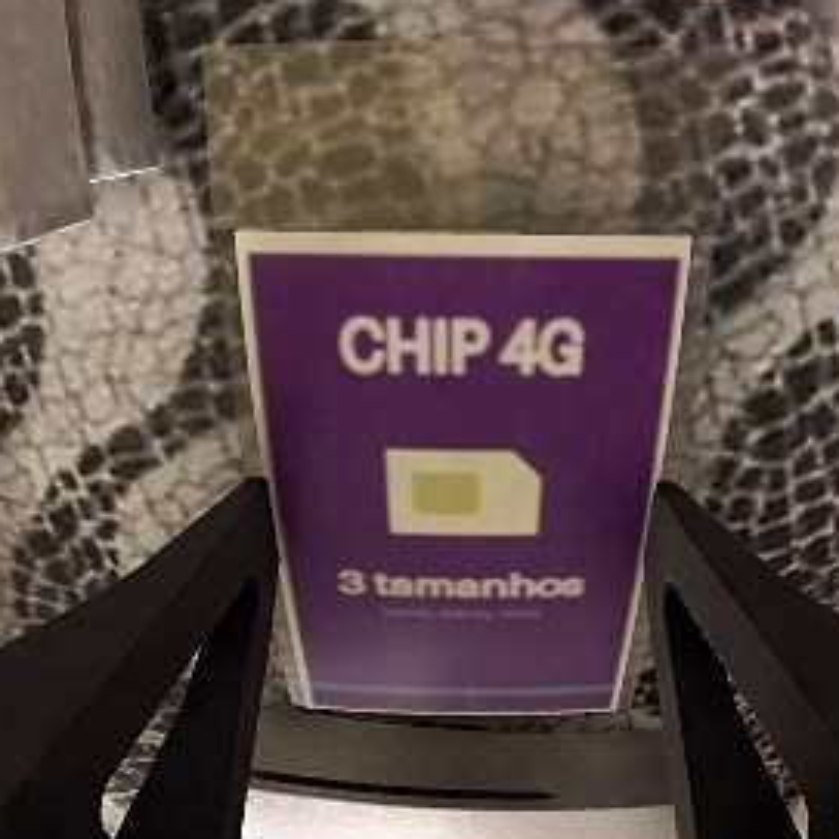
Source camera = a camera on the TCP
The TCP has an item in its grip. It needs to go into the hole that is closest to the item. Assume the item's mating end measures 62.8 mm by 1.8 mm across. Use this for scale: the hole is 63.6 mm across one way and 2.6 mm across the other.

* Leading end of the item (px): (461, 711)
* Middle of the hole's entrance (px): (395, 790)
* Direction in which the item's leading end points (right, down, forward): [-0.02, 0.95, 0.31]
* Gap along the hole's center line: 21.5 mm
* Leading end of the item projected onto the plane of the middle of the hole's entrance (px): (455, 781)

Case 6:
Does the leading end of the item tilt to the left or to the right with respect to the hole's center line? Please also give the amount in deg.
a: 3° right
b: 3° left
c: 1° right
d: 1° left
a

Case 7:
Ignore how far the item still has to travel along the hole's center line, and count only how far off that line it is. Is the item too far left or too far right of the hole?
right

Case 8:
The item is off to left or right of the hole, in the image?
Right

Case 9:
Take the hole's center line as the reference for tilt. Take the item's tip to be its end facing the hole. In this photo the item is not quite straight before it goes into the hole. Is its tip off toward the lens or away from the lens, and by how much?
Away from the lens, 8°

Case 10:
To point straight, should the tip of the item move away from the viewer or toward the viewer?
toward

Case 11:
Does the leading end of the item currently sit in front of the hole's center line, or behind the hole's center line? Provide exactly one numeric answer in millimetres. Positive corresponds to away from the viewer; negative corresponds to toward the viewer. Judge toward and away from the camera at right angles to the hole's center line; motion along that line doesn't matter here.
3.5

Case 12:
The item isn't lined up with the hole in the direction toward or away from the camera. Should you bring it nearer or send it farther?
Nearer
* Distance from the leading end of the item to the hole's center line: 12.1 mm
